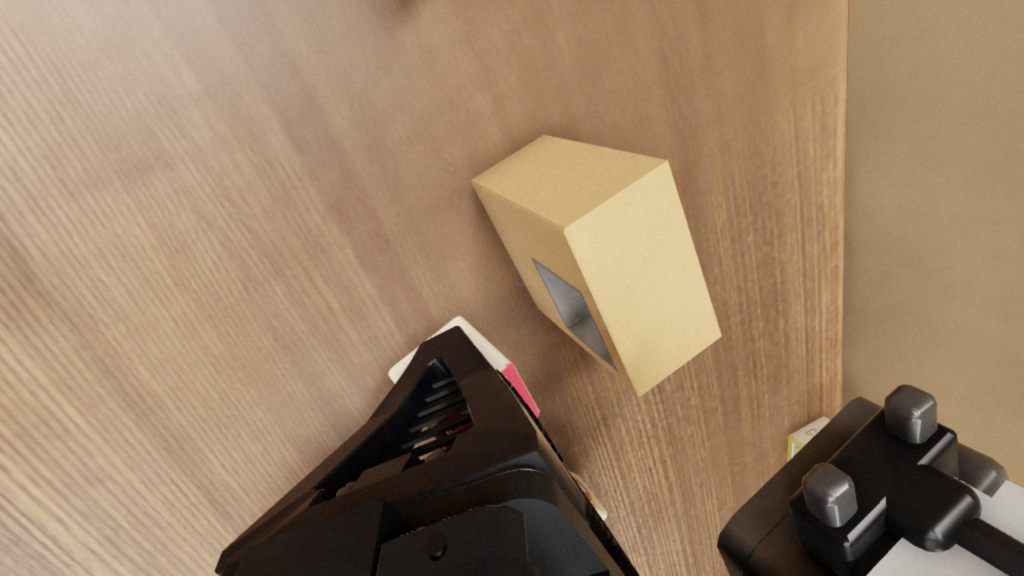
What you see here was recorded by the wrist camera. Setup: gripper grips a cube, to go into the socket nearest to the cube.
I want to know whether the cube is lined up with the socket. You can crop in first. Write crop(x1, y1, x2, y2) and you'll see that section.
crop(440, 230, 730, 520)
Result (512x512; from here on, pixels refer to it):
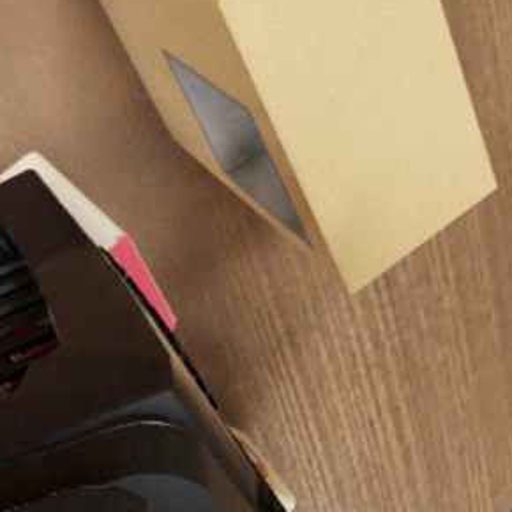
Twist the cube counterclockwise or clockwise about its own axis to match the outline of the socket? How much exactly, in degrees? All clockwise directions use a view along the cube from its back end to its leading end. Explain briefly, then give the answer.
Across its leading end, its midline runs from (64, 194) to (155, 281)
Matched to the socket, that would run from (71, 205) to (148, 270)
So it's rolled about 12° clockwise
Answer: counterclockwise, 12°
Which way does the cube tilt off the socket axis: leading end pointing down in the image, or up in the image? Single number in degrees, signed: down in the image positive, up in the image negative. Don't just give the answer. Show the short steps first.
Leading end at (107, 235)
10 mm back along its center line: (65, 270)
If it were straight, that would be at (62, 266)
The difference has a component of 5.1 px down in the image
At about 5.51 px/mm, that's 5.1 / 5.51 = 0.9 mm
Its back end leans asin(0.9 / 10) = 5° that way, so its leading end points up in the image
Answer: -5
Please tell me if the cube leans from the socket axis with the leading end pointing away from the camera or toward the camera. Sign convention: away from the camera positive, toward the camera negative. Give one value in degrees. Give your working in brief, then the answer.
If it were straight, the cube would be seen about 87° from end-on
It's seen about 82° from end-on
Its back end leans 87 - 82 = 5° toward the camera, so its leading end points away from the camera
Answer: 5
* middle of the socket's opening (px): (234, 145)
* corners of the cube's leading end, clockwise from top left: (35, 146), (127, 232), (180, 325), (91, 238)
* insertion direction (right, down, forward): [0.82, -0.55, 0.15]
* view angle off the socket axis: 77°
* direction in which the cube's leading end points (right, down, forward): [0.76, -0.61, 0.24]
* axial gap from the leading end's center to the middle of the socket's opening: 29.5 mm
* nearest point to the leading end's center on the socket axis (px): (106, 234)
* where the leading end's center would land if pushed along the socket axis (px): (235, 146)
